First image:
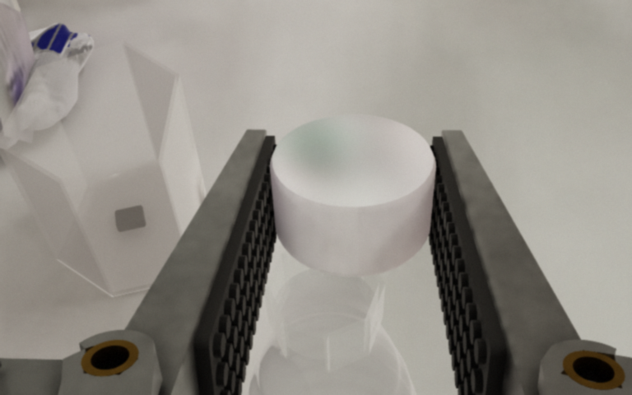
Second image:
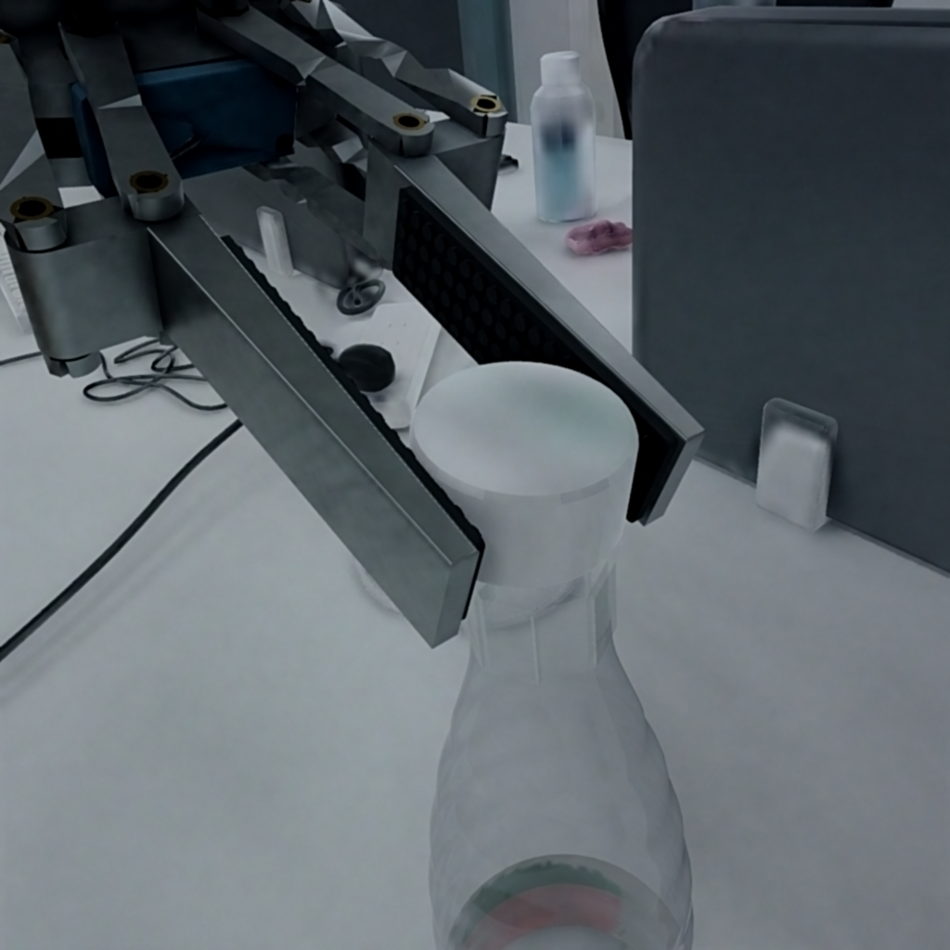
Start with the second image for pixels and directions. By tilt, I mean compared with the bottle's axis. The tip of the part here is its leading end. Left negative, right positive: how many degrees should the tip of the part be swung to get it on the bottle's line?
7°

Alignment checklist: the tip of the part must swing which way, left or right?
right

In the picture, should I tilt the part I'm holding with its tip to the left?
No

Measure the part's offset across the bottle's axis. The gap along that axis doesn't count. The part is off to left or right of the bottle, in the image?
Left

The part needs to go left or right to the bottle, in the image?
Right

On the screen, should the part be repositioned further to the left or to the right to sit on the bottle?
It should be repositioned further to the right.

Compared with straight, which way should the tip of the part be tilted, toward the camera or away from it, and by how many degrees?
Toward the camera, 8°

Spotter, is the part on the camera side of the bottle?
Yes

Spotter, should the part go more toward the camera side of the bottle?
No
